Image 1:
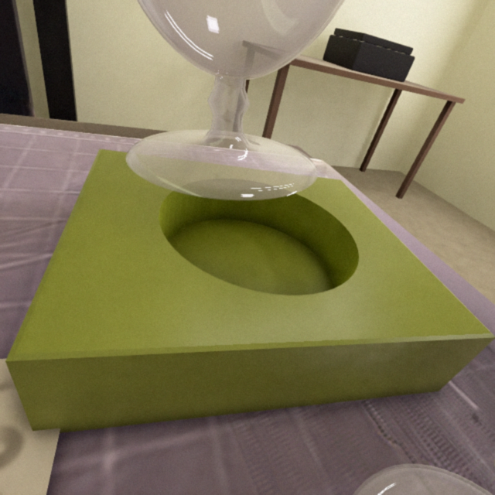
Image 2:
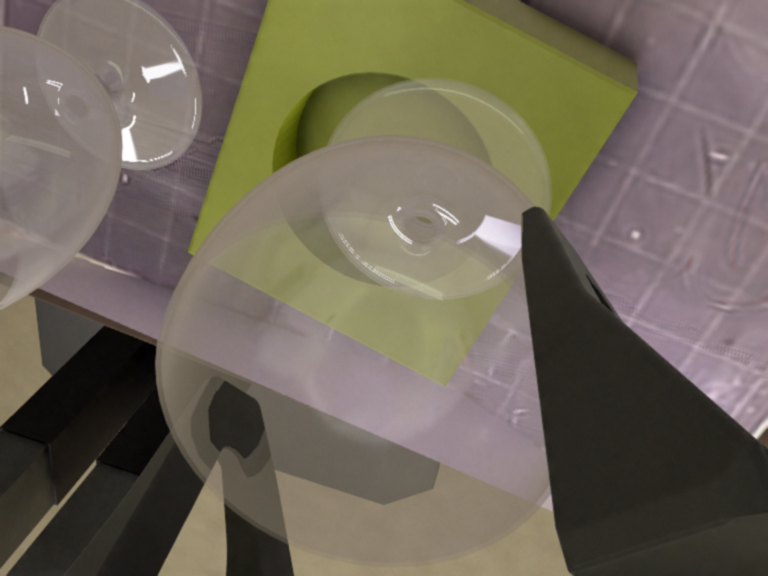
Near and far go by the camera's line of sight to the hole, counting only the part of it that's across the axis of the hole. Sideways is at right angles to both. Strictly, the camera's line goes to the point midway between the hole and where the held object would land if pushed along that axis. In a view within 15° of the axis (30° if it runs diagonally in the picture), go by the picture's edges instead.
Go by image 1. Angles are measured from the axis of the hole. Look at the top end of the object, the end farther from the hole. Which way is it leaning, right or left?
Left
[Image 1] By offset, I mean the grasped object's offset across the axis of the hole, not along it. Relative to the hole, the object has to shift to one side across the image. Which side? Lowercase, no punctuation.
right
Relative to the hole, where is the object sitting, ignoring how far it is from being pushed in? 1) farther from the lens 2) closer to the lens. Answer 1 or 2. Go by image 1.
1
